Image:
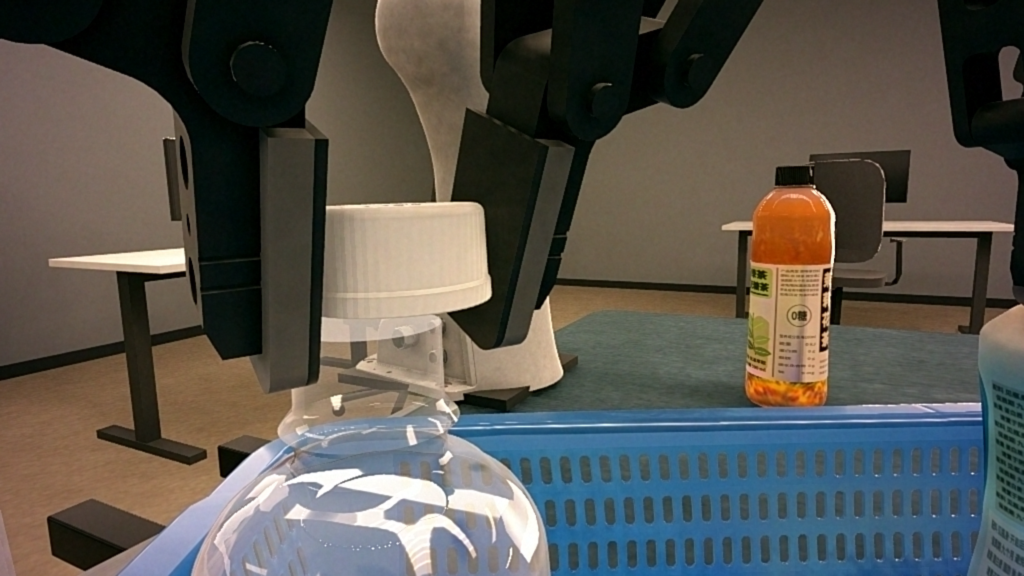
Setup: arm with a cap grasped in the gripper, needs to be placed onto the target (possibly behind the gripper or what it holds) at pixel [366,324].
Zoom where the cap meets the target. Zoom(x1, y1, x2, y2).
zoom(190, 40, 620, 470)
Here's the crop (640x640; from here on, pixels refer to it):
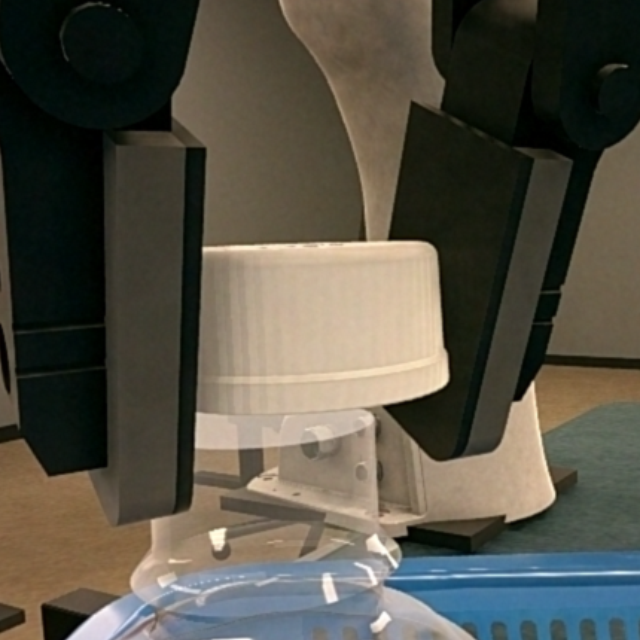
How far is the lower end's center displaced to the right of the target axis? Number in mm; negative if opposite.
5
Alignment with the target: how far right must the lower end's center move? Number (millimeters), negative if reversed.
-5
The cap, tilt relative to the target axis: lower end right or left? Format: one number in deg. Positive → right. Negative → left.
1
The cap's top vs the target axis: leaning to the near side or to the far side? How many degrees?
Near side, 1°
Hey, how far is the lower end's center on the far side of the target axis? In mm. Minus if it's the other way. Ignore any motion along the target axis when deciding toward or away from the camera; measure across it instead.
-4
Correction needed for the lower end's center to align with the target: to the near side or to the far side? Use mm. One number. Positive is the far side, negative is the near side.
4
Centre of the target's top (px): (262, 422)
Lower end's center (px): (307, 385)
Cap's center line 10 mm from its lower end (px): (301, 293)
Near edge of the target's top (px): (260, 448)
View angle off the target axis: 79°
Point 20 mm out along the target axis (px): (252, 242)
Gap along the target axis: 5 mm
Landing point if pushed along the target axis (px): (309, 427)
